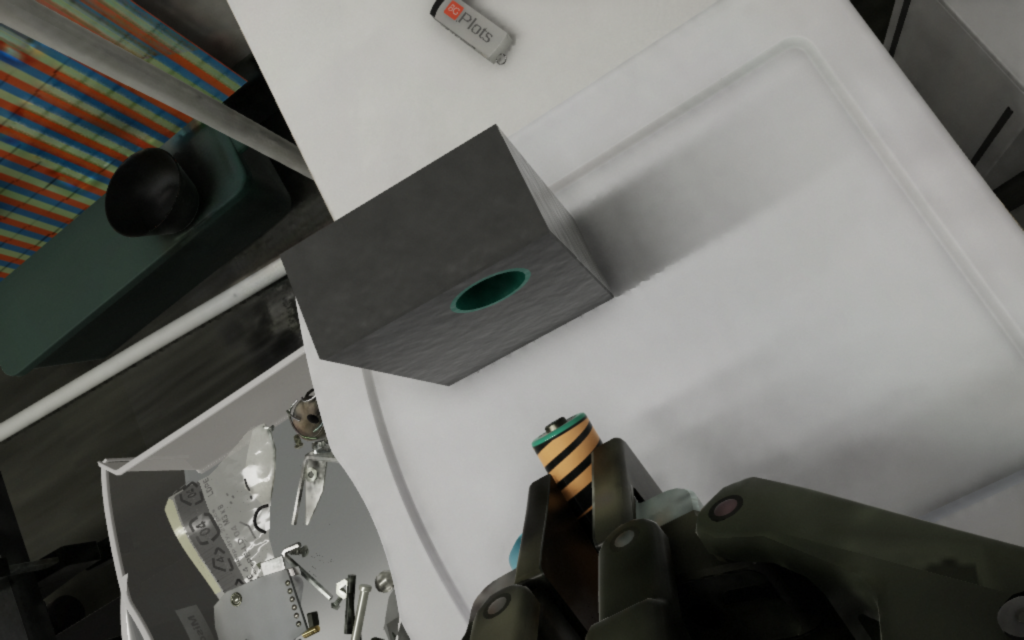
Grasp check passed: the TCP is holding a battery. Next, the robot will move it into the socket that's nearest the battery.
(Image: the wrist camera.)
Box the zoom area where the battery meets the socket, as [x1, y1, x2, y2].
[380, 170, 690, 480]
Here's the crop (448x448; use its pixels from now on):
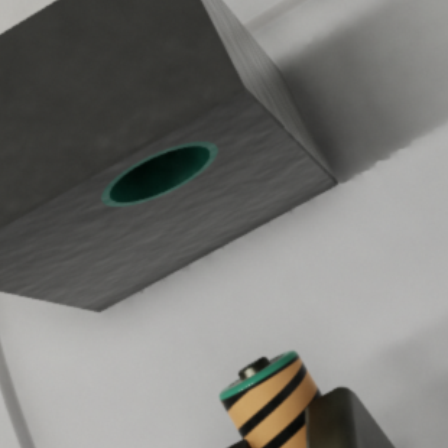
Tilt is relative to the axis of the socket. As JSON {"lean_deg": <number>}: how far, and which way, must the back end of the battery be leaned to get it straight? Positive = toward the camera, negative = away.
{"lean_deg": 12}
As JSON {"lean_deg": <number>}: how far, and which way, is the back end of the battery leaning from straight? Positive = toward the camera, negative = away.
{"lean_deg": -12}
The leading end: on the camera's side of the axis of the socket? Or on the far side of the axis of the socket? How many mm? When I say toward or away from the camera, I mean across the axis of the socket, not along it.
4.7 mm to the far side
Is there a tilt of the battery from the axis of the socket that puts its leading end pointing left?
yes
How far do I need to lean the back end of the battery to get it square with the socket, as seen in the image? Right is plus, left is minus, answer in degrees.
-6°
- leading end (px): (251, 364)
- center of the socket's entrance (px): (160, 175)
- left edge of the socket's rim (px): (110, 198)
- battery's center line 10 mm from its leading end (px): (284, 419)
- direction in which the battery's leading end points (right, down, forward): [-0.51, -0.86, 0.08]
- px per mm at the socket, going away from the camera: 2.0
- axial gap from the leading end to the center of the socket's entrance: 33.0 mm
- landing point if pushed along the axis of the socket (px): (166, 182)
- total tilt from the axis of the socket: 13°
